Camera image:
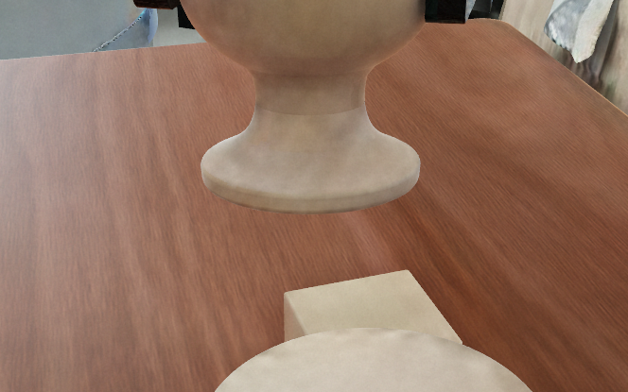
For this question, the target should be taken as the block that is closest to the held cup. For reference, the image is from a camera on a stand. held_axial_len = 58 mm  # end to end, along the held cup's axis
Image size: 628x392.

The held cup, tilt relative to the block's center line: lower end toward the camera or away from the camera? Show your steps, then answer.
If it were straight, the held cup would be seen about 63° from end-on
It's seen about 71° from end-on
Its rear end leans 71 - 63 = 8° away from the camera, so its lower end points toward the camera
Final answer: Toward

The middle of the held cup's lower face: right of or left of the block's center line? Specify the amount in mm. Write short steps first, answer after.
Lower end at (310, 177), block at (370, 315)
Gap along the axis ≈ 30.7 mm
Pushed straight on, it lands at (312, 310)
Its miss has a component of 57.4 px left
Scale that way ≈ 4.86 px/mm
Offset = 57.4 / 4.86 = 11.8 mm
Final answer: Left, 11.8 mm

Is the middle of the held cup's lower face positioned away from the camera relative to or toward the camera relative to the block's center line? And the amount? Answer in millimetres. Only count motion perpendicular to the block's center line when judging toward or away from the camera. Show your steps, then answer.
Lower end at (310, 177), block at (370, 315)
Gap along the axis ≈ 30.7 mm
Pushed straight on, it lands at (312, 310)
Its miss has a component of 4.6 px away from the camera
Scale that way ≈ 2.74 px/mm
Offset = 4.6 / 2.74 = 1.7 mm
Final answer: Away, 1.7 mm
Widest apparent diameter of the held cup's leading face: 216 px
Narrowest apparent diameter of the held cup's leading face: 72 px
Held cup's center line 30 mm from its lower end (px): (309, 21)
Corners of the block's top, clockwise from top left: (281, 290), (409, 267), (465, 341), (325, 370)
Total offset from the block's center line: 11.9 mm
